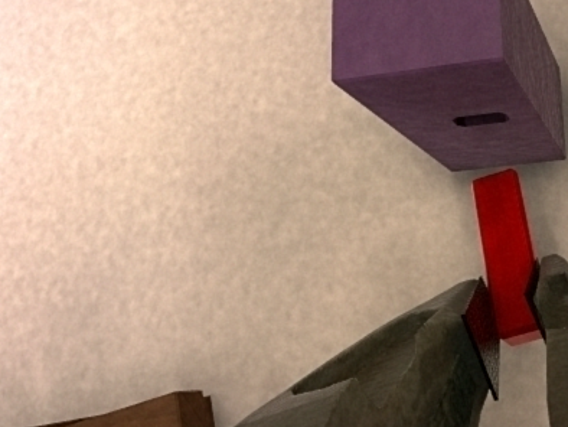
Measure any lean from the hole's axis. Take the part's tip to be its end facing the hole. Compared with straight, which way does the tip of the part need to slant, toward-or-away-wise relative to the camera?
Toward the camera
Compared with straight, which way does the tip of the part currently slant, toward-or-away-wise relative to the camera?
Away from the camera
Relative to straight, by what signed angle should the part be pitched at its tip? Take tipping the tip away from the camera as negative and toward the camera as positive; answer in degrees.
+14°
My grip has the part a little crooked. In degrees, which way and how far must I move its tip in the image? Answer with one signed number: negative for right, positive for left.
-8°
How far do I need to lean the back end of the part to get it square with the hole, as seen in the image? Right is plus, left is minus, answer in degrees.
-8°
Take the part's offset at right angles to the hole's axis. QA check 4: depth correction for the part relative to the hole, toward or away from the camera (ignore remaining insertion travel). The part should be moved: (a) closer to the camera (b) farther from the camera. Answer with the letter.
a
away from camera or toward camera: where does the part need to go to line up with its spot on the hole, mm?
toward camera, 6.9 mm
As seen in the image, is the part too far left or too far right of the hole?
Too far right
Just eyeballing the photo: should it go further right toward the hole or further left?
It should go further left.
